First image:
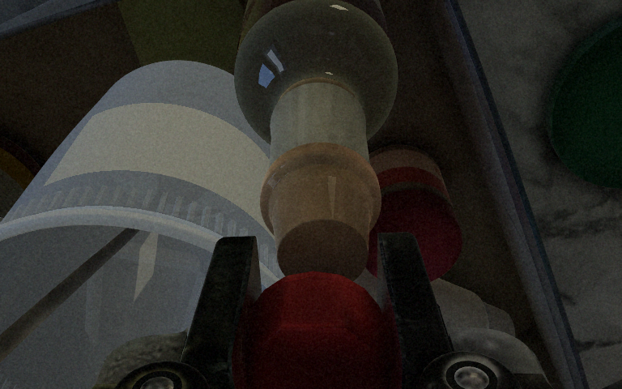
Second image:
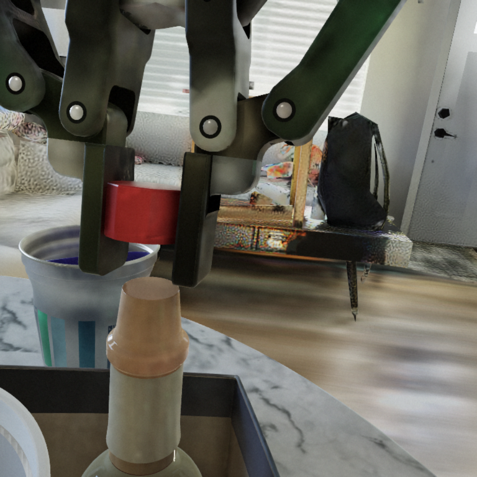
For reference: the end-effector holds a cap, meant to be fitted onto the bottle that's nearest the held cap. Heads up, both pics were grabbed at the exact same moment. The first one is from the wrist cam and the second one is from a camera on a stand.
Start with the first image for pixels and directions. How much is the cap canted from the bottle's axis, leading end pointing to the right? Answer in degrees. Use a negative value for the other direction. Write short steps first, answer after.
Leading end at [315, 330]
10 mm back along its center line: [316, 368]
If it were straight, that would be at [317, 374]
The difference has a component of 0.7 px to the left
At about 6.27 px/mm, that's 0.7 / 6.27 = 0.1 mm
Its rear end leans asin(0.1 / 10) = 1° that way, so its leading end points to the right
Answer: 1

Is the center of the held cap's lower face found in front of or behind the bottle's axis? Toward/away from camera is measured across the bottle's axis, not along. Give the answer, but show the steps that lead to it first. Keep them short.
The first image: leading end at [315, 330], bottle at [322, 256]
The second image: leading end at [145, 236], bottle at [151, 287]
Let g be the gap along the axis, d the offset away from the first image's camera, and s the offset to the right in the first image
s ≈ -1.7 mm
In the first image it looks 12.6 mm out along the axis: 0.61 g + 0.79 d + 0.01 s = 12.6
In the second image it looks 15.0 mm out along the axis: 0.91 g - 0.39 d - 0.14 s = 15.0
Solving: g = 17.3 mm, d = 2.6 mm
Answer: behind

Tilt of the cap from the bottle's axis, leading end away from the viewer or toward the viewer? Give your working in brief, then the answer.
Leading end at [315, 330]
10 mm back along its center line: [316, 368]
If it were straight, that would be at [317, 374]
The difference has a component of 6.1 px toward the viewer
At about 4.41 px/mm, that's 6.1 / 4.41 = 1.4 mm
Its rear end leans asin(1.4 / 10) = 8° that way, so its leading end points away from the viewer
Answer: away
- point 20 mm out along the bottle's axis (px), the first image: [325, 330]
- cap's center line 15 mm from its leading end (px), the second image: [149, 185]
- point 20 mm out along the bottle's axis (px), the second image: [154, 226]
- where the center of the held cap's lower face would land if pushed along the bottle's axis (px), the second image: [142, 289]
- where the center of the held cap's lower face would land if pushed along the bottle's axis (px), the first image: [314, 267]

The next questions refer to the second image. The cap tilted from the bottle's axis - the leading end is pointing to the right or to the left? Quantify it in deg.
left, 2°

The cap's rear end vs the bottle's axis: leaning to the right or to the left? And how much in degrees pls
right, 2°
